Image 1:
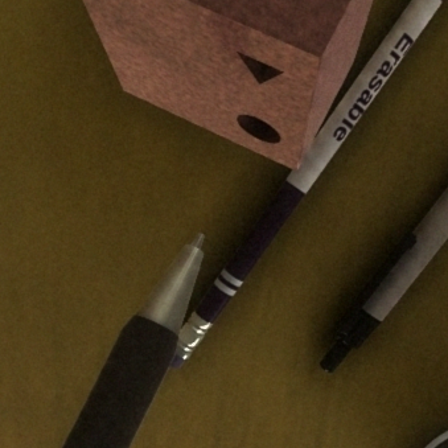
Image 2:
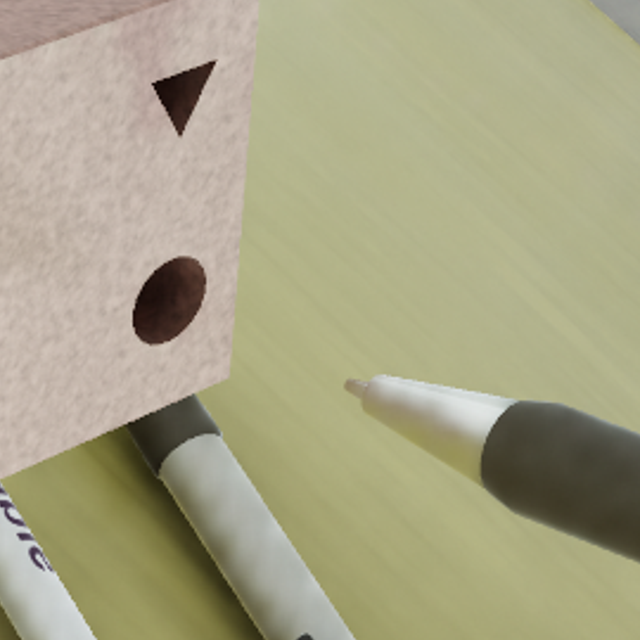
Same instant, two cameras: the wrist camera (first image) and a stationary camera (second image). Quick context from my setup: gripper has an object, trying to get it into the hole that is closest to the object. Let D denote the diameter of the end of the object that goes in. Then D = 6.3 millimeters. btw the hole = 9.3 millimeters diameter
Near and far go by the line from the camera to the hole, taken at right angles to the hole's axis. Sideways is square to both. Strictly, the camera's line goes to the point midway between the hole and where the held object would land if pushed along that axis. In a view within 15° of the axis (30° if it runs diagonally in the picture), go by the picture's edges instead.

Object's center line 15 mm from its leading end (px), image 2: (480,435)
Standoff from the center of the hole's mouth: 23.4 mm
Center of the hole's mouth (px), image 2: (169,301)
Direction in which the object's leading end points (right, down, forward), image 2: [-0.65, -0.29, 0.70]
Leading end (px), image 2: (348,384)
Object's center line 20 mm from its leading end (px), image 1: (153,334)

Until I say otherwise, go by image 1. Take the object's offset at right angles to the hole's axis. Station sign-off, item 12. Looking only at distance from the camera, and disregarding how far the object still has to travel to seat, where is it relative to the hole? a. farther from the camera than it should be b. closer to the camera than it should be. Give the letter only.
b

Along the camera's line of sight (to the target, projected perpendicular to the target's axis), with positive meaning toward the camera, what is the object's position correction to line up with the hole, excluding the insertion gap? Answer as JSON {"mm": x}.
{"mm": -2.7}
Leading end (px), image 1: (201,234)
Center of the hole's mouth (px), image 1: (258,129)
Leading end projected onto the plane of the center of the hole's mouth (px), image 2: (173,275)
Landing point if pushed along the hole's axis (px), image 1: (260,124)

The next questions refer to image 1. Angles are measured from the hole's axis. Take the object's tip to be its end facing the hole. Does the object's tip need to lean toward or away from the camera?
It needs to lean toward the camera.

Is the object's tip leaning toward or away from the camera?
It's leaning away from the camera.
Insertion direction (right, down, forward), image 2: [-0.61, -0.44, 0.66]
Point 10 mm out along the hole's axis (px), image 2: (241,346)

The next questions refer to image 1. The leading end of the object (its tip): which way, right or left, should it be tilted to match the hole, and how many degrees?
Right, 2°

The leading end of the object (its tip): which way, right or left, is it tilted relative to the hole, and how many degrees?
Left, 2°
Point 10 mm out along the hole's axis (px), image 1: (234,174)
